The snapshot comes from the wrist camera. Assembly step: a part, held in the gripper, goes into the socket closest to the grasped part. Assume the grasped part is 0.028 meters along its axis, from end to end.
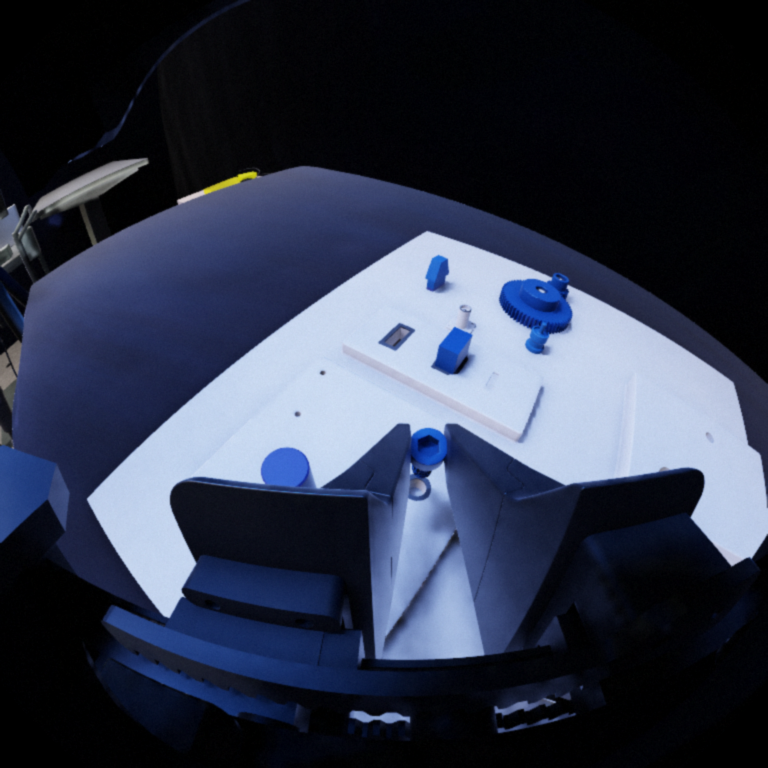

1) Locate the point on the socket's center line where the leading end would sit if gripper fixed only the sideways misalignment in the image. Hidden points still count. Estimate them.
[422, 468]
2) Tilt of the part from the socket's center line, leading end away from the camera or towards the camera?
away
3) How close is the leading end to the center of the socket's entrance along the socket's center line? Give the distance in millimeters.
18 mm
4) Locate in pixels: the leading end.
[422, 468]
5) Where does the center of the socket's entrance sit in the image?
[416, 487]
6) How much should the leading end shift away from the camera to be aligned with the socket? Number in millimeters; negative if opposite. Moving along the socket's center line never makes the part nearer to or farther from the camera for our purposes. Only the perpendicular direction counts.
0
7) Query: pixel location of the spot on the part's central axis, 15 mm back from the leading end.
[425, 457]
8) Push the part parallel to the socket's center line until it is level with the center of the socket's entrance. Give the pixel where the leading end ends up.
[416, 487]
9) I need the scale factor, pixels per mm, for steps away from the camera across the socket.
2.1
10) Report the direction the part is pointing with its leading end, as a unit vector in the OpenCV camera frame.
[0.03, 0.48, 0.88]
